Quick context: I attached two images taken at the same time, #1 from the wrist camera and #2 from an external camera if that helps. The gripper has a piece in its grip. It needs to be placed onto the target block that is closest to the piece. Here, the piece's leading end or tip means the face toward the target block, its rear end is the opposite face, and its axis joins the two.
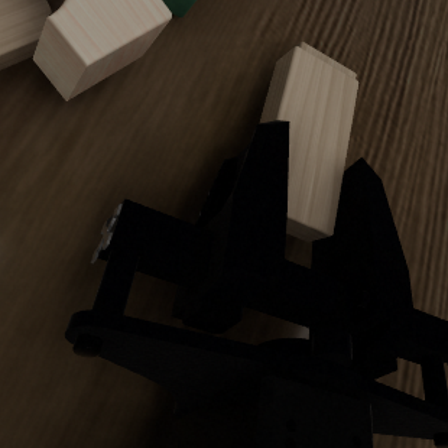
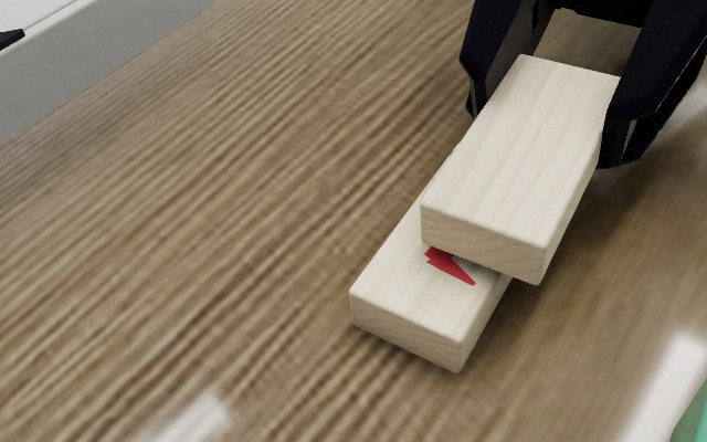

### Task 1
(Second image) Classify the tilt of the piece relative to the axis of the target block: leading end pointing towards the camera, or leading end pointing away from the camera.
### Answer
Away
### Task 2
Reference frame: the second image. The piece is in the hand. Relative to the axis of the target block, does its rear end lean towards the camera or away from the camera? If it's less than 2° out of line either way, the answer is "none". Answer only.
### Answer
Towards
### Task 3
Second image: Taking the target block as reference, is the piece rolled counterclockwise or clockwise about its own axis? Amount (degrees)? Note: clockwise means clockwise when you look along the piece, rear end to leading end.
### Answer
1° counterclockwise
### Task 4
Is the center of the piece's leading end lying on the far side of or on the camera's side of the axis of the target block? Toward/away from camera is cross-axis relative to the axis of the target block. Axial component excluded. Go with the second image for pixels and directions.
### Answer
Far side
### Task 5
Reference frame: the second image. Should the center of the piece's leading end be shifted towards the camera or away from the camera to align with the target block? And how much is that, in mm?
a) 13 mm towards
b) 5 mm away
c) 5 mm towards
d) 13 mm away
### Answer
a
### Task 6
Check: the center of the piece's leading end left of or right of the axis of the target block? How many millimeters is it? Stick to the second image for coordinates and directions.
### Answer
14 mm right
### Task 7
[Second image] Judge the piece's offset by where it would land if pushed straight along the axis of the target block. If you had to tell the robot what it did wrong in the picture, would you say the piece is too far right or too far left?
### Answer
I'd say it's too far right.
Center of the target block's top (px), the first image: (315, 119)
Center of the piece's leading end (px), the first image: (291, 147)
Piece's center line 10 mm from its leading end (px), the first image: (307, 138)
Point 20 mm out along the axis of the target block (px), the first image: (348, 102)
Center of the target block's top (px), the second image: (460, 225)
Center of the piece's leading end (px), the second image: (525, 179)
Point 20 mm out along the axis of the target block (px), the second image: (464, 162)
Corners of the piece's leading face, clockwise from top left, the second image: (514, 94), (618, 122), (538, 288), (419, 243)
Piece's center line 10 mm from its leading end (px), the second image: (529, 148)
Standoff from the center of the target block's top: 5 mm
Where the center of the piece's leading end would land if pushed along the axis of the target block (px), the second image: (522, 192)
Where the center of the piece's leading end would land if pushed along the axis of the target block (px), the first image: (284, 150)
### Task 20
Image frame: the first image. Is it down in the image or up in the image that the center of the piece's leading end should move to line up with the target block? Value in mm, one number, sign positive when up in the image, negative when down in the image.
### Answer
5
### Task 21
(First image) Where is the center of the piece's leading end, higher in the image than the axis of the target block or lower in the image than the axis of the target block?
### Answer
Lower
